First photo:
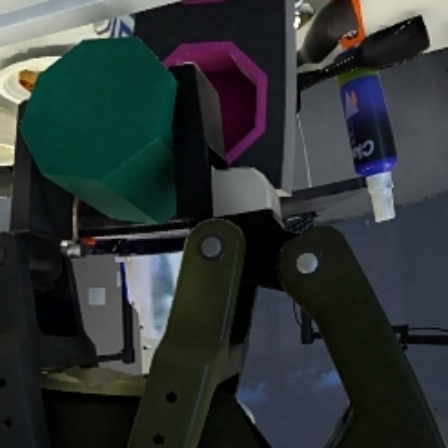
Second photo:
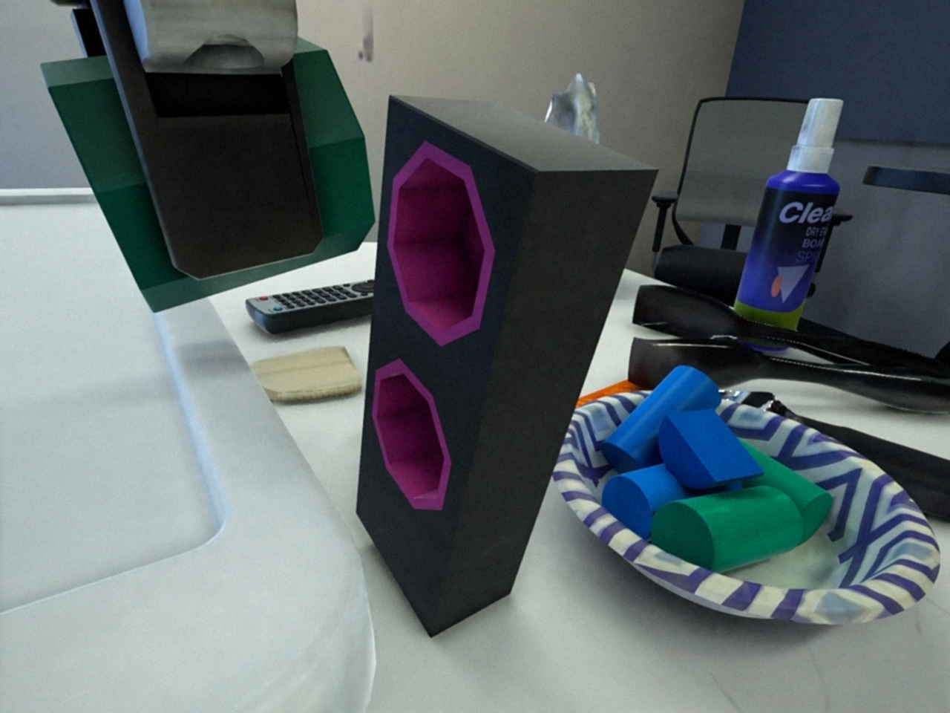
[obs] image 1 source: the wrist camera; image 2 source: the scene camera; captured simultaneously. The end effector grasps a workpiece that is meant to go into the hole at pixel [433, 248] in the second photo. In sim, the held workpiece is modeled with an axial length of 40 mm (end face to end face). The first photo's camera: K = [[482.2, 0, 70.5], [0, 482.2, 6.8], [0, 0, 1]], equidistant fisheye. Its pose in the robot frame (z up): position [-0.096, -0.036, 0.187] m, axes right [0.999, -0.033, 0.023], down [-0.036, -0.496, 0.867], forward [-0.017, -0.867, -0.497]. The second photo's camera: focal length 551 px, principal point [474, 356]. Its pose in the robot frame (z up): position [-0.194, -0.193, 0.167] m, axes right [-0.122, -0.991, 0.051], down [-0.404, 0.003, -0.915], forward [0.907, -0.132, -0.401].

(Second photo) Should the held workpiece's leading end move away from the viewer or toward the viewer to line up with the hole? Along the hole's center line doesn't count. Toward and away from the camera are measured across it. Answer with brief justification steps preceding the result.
The second photo: leading end at [328, 148], hole at [433, 248]
The first photo: leading end at [149, 162], hole at [201, 104]
Let g be the gap along the axis, d the offset away from the second photo's camera, and s the offset downward in the second photo
s ≈ -22.3 mm
In the second photo it looks 18.0 mm out along the axis: 0.86 g + 0.52 d + 0.05 s = 18.0
In the first photo it looks 23.1 mm across the axis (down is positive): -0.88 d - 0.48 s = 23.1
Solving: g = 30.7 mm, d = -14.1 mm
Answer: Away

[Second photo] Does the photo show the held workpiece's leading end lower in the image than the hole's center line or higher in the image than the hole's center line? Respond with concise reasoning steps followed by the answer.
Leading end at [328, 148], hole at [433, 248]
Gap along the axis ≈ 30.7 mm
Pushed straight in, it lands at [459, 150]
Its miss has a component of 96.3 px toward the top of the picture
Scale that way ≈ 4.31 px/mm
Offset = 96.3 / 4.31 = 22.3 mm
Answer: Higher

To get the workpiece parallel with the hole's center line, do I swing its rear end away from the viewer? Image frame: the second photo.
No

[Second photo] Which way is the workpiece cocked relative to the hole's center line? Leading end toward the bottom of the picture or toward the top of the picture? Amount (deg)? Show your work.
Leading end at [328, 148]
30 mm back along its center line: [164, 184]
If it were straight, that would be at [154, 146]
The difference has a component of 37.6 px toward the bottom of the picture
At about 6.4 px/mm, that's 37.6 / 6.4 = 5.9 mm
Its rear end leans asin(5.9 / 30) = 11° that way, so its leading end points toward the top of the picture
Answer: Up, 11 degrees
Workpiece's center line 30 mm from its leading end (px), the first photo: [108, 120]
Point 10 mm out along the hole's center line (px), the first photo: [193, 97]
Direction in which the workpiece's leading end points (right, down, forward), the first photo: [0.47, 0.60, 0.65]
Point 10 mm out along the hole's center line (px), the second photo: [398, 252]
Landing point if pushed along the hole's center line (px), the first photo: [181, 174]
